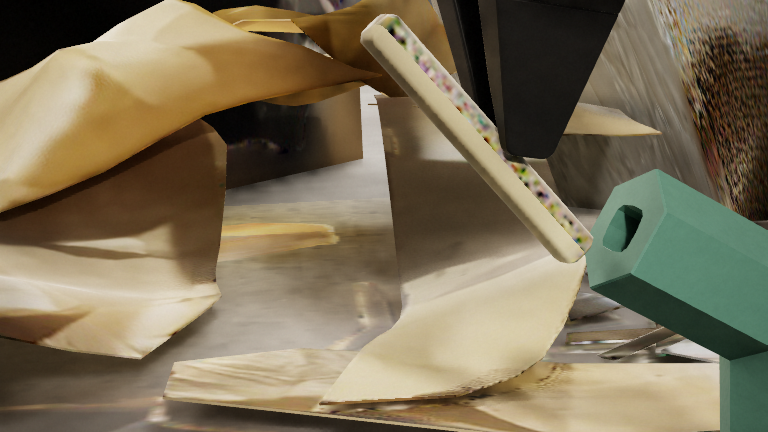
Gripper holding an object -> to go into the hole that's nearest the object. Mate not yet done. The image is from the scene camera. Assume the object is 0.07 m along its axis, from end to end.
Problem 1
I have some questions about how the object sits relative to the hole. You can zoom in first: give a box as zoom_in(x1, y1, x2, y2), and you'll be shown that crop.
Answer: zoom_in(390, 70, 710, 390)
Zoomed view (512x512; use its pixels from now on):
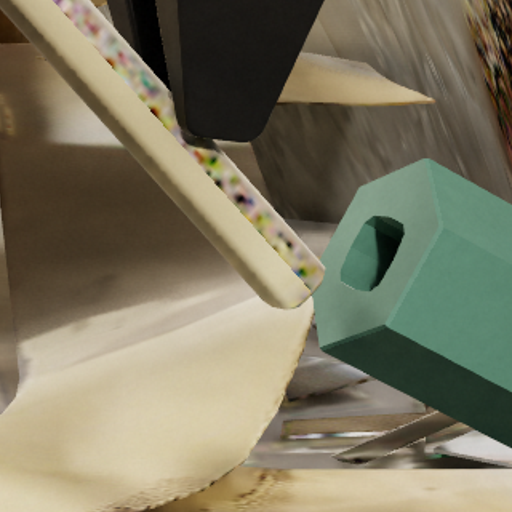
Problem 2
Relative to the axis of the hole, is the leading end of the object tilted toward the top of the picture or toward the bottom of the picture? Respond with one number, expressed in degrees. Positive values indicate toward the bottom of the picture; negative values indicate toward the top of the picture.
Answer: 18.8
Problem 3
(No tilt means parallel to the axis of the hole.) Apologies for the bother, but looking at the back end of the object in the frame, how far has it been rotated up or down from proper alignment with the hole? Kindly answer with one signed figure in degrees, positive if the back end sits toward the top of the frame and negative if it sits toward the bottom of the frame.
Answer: +18.8°
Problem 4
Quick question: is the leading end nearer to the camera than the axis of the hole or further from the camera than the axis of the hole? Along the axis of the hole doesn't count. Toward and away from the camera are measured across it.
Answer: further
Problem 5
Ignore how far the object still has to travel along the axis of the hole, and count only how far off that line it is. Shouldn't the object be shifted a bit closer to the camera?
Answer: Yes
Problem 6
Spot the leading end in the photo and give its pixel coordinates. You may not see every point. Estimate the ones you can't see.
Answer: (299, 291)
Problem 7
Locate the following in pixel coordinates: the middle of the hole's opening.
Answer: (371, 253)
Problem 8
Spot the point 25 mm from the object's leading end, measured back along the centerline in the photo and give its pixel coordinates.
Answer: (189, 167)
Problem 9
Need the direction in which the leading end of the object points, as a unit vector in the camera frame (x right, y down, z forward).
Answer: [0.65, 0.69, 0.31]
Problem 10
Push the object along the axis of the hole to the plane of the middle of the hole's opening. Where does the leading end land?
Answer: (332, 307)
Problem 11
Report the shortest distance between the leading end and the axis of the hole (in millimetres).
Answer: 9.8
